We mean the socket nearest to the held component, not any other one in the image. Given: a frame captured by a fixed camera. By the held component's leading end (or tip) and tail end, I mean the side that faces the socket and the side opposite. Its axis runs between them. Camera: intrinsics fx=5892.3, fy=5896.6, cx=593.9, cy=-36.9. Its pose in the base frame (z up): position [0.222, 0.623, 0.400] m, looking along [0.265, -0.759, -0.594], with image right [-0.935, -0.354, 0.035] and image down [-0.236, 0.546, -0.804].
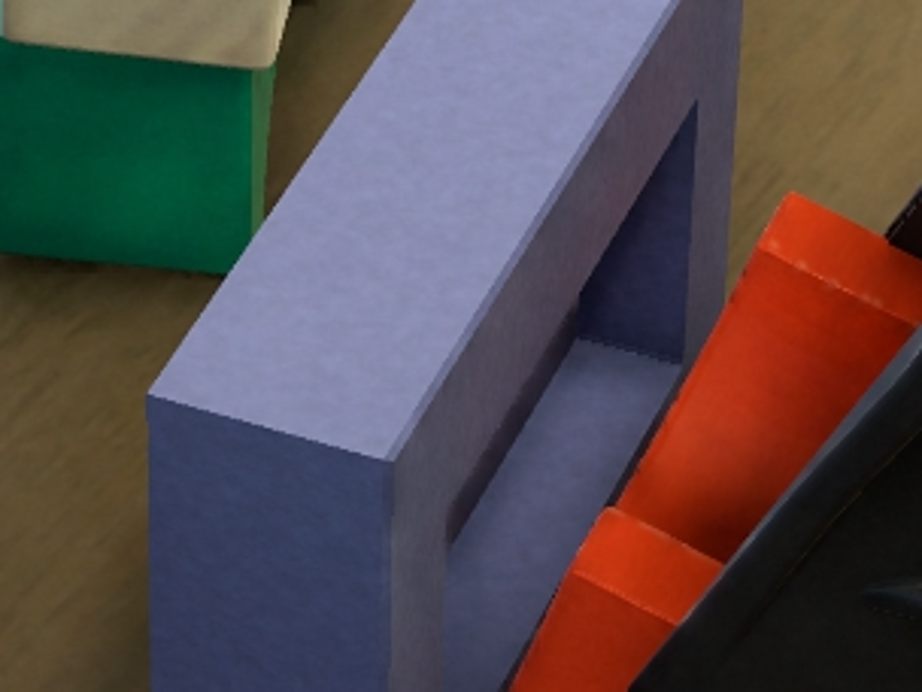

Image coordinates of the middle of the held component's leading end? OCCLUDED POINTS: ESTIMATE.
(631, 471)

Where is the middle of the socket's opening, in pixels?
(572, 436)

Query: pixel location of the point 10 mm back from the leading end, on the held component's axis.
(726, 523)

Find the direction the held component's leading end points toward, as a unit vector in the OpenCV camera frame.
[-0.88, -0.47, 0.09]

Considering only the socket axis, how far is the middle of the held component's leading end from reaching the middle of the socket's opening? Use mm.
6 mm

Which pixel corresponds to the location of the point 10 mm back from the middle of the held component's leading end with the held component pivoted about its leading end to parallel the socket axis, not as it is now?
(733, 499)

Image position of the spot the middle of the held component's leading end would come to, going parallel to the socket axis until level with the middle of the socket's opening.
(570, 454)

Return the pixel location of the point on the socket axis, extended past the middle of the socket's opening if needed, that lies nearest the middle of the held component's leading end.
(633, 452)

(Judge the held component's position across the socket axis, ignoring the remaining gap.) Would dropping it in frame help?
No

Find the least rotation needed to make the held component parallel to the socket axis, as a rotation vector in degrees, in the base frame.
[0, 17, 1]

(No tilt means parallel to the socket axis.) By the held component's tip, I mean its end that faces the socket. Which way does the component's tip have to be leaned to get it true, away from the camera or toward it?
Away

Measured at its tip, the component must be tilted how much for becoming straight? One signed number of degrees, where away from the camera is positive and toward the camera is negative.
+11°

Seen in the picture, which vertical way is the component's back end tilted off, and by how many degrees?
Down, 13°

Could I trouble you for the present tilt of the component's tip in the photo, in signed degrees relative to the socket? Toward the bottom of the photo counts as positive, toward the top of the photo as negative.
-13°

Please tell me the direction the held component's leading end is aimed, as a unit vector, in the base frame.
[0.96, -0.01, 0.29]
